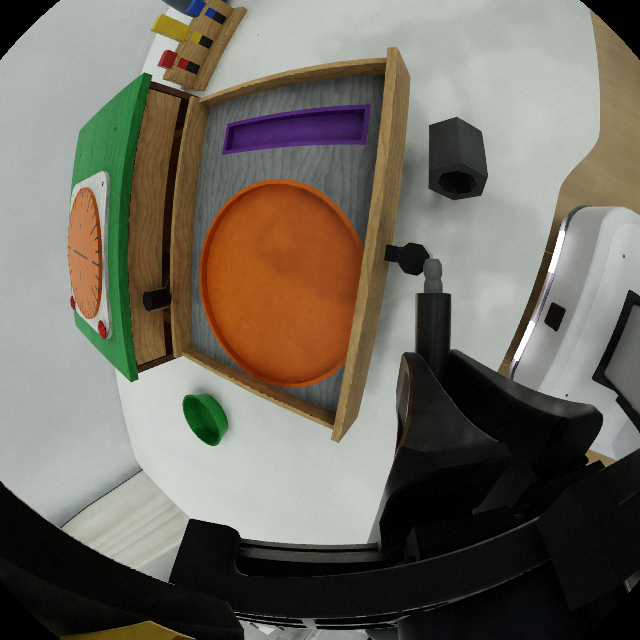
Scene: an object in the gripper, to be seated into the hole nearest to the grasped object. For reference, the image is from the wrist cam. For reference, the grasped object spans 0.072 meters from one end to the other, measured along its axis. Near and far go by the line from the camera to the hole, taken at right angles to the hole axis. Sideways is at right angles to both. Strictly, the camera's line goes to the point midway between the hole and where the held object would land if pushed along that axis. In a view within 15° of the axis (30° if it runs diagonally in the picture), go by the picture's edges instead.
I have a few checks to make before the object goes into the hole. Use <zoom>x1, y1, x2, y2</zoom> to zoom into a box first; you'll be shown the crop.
<zoom>280, 40, 620, 380</zoom>
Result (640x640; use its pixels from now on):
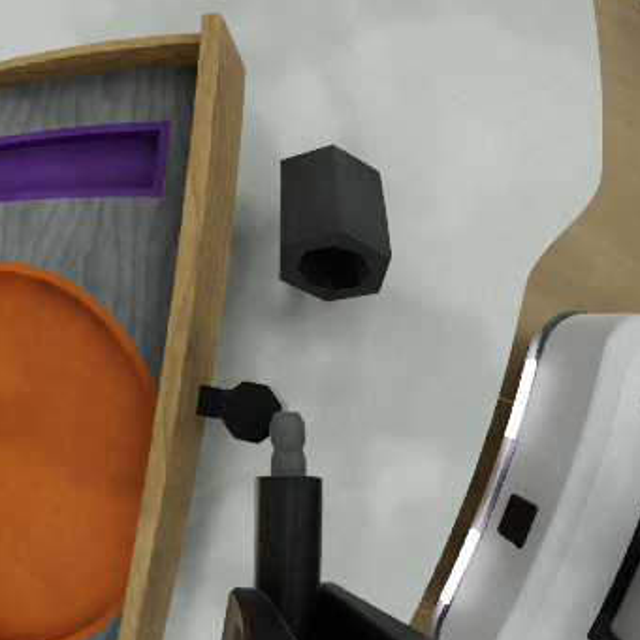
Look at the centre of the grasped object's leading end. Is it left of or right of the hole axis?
Left
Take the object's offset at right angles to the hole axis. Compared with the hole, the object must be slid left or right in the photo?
Right
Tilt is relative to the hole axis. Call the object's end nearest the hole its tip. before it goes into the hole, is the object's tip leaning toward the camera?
yes
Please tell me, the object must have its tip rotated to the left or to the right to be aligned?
To the right.
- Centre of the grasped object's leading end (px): (287, 413)
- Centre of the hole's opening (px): (333, 269)
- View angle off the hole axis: 53°
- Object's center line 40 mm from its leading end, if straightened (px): (265, 596)
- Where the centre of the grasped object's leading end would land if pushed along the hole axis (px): (293, 258)
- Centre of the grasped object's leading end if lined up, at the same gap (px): (332, 423)
